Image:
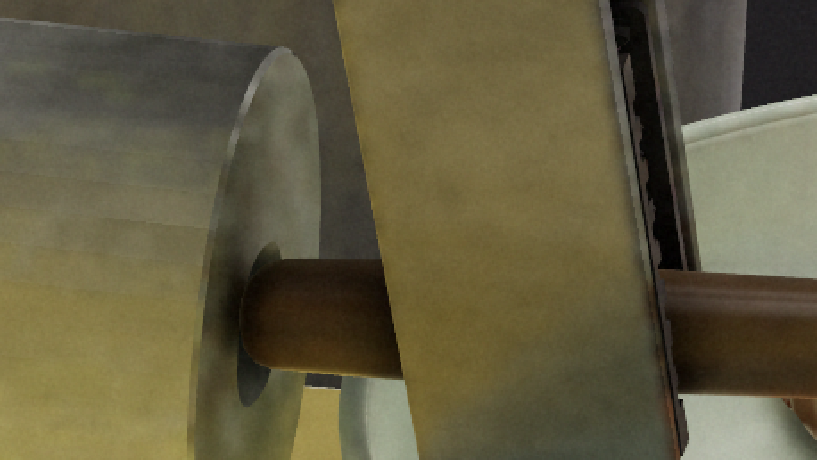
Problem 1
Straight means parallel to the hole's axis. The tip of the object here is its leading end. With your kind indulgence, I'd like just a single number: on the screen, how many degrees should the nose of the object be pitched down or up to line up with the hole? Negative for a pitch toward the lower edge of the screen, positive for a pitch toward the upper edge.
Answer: +4°
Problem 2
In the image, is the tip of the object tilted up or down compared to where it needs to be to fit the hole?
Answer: down
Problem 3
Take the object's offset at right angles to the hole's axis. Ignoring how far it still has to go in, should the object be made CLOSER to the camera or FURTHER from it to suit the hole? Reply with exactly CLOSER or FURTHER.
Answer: FURTHER
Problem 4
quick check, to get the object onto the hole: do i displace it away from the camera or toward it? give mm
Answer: away from the camera, 9.5 mm
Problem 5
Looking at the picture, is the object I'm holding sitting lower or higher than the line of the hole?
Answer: higher
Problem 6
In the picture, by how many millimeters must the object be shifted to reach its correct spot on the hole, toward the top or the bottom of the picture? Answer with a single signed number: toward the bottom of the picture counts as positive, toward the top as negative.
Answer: +0.9 mm
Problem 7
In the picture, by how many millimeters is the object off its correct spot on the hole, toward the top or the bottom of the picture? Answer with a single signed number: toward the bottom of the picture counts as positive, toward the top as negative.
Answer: -0.9 mm
